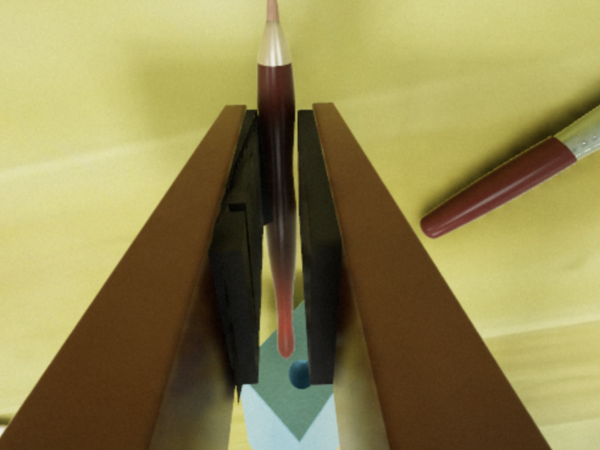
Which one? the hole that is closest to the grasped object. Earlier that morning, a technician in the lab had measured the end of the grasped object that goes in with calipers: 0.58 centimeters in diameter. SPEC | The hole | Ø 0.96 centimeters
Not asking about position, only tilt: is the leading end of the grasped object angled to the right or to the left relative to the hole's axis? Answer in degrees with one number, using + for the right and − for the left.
0

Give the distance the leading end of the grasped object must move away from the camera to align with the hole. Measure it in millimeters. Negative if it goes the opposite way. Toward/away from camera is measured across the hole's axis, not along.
+4.2

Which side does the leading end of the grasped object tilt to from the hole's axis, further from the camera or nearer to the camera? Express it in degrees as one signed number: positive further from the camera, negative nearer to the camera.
+1

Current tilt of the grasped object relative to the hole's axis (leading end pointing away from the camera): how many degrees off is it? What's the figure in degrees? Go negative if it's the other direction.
+1
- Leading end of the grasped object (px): (286, 357)
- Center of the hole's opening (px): (301, 373)
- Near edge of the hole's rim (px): (302, 389)
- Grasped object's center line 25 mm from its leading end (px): (284, 310)
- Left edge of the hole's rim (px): (288, 374)
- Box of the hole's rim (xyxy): [288, 359, 315, 389]
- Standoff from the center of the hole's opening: 18.7 mm
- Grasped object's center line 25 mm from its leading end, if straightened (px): (284, 309)
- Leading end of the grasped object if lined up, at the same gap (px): (301, 343)
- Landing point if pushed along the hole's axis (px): (287, 387)
